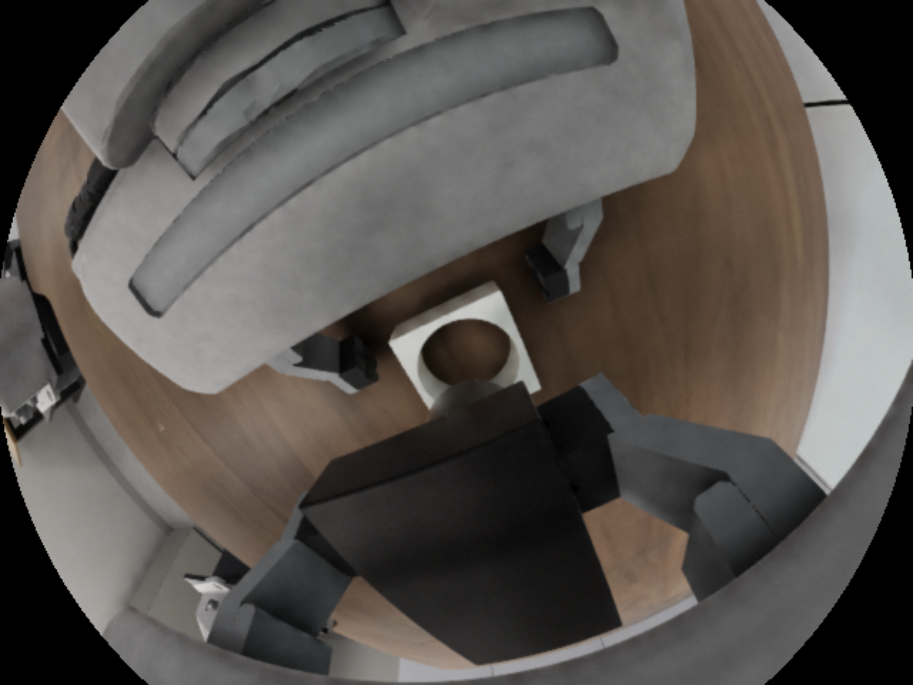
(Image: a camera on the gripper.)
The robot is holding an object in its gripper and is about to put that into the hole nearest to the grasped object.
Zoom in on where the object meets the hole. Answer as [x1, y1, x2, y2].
[130, 130, 620, 620]
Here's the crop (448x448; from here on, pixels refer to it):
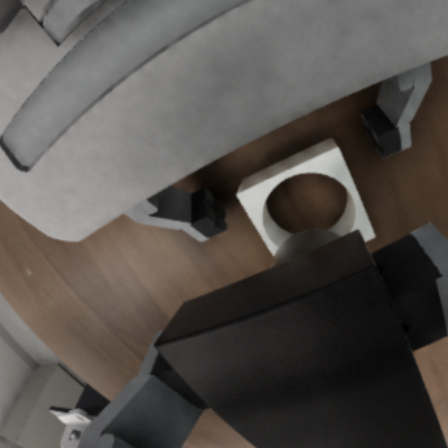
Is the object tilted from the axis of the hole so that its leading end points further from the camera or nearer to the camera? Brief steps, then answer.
If it were straight, the object would be seen about 38° from end-on
It's seen about 27° from end-on
Its rear end leans 38 - 27 = 11° nearer to the camera, so its leading end points further from the camera
So: Further
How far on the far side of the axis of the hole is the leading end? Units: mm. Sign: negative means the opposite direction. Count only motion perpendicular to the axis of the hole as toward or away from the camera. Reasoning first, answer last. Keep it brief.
Leading end at [316, 270], hole at [309, 217]
Gap along the axis ≈ 19.2 mm
Pushed straight in, it lands at [312, 245]
Its miss has a component of 27.8 px further from the camera
Scale that way ≈ 1.93 px/mm
Offset = 27.8 / 1.93 = 14.4 mm
So: 14.4
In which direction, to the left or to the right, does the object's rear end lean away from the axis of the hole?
Left
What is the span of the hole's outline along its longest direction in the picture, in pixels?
93 px
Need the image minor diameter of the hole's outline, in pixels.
83 px
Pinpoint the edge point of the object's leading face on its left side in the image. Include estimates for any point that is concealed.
[272, 275]
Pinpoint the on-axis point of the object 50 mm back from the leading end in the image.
[318, 357]
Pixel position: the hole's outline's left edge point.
[263, 224]
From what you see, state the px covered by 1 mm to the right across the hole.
2.3
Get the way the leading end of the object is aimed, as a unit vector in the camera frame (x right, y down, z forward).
[0.05, -0.21, 0.98]
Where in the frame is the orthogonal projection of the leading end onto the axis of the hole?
[313, 240]
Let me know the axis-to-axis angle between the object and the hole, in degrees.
11°
